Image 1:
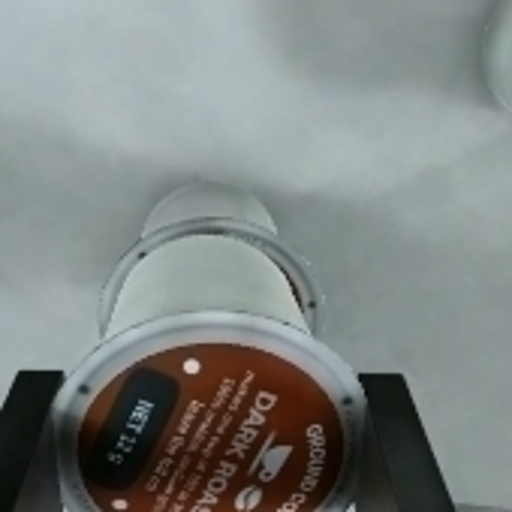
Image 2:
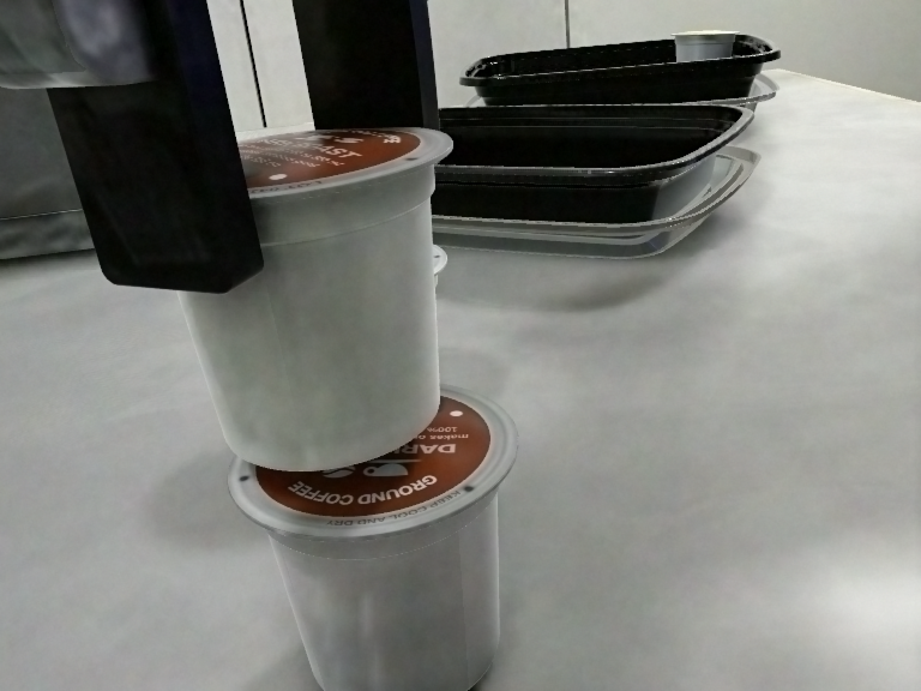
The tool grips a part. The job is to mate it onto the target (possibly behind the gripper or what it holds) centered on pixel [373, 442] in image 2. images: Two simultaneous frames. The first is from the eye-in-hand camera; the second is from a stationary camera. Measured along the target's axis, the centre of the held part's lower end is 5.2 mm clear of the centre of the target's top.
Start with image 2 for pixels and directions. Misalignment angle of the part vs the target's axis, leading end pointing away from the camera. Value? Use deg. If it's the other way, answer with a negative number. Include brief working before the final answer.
Leading end at [334, 416]
30 mm back along its center line: [304, 250]
If it were straight, that would be at [304, 250]
The difference has a component of 0.6 px farther from the camera
At about 1.8 px/mm, that's 0.6 / 1.8 = 0.3 mm
Its back end leans asin(0.3 / 30) = 1° that way, so its leading end points closer to the camera
Answer: -1
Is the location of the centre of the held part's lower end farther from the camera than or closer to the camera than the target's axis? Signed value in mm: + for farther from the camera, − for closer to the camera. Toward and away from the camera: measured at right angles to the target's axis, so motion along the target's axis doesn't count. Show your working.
Image 2: leading end at [334, 416], target at [373, 442]
Image 1: leading end at [206, 313], target at [212, 325]
Let g be the gap along the axis, d the offset away from image 2's camera, and s the offset to the right in image 2
s ≈ -5.8 mm
In image 2 it looks 5.5 mm out along the axis: 0.87 g + 0.5 d + 0.01 s = 5.5
In image 1 it looks -1.3 mm across the axis (right is positive): 0.83 d + 0.55 s = -1.3
Solving: g = 5.1 mm, d = 2.3 mm
Answer: 2.3
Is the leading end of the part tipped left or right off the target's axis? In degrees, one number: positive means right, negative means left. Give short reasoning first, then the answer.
Leading end at [334, 416]
30 mm back along its center line: [304, 250]
If it were straight, that would be at [304, 250]
The difference has a component of 0.2 px left
At about 6.39 px/mm, that's 0.2 / 6.39 = 0.0 mm
Its back end leans asin(0.0 / 30) = 0° that way
Answer: 0
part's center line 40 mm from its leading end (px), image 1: [210, 436]
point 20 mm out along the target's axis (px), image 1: [214, 377]
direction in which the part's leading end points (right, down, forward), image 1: [-0.05, -0.43, 0.90]
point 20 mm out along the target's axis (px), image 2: [355, 337]
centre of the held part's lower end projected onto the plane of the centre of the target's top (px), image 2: [339, 441]
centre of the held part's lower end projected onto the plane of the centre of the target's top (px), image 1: [205, 302]
